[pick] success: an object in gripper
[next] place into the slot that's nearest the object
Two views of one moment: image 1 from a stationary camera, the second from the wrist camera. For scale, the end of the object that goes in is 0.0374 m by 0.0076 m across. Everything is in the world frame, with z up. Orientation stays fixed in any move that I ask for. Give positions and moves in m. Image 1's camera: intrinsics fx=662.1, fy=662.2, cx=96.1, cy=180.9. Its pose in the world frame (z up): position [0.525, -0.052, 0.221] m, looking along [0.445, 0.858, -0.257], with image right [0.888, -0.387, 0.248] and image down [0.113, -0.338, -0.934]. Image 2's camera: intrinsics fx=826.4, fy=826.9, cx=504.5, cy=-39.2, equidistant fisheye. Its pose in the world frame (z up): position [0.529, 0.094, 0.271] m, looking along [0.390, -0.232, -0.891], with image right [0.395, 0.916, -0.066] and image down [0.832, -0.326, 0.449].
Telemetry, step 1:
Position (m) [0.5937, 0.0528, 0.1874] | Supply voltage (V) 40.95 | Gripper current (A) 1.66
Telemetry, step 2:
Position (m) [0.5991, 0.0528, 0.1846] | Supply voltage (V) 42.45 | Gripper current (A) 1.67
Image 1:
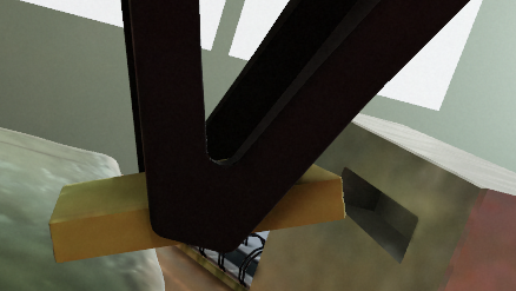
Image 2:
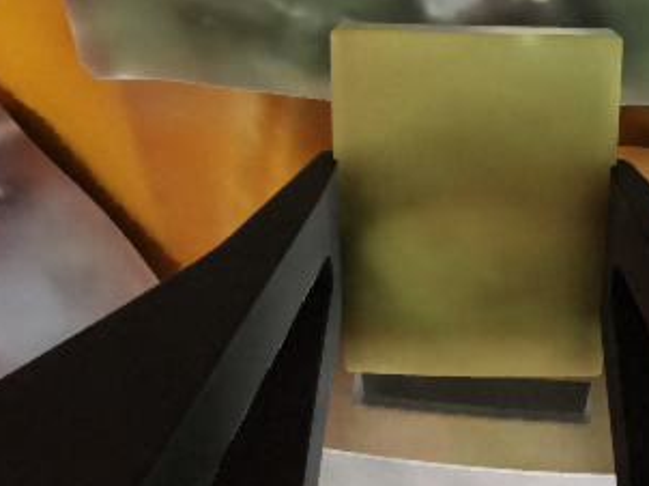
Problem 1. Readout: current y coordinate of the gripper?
0.0528

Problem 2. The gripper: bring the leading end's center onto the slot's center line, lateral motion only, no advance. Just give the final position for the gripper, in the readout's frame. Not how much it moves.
[0.5990, 0.0525, 0.1818]

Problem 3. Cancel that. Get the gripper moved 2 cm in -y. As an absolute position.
[0.5991, 0.0328, 0.1846]
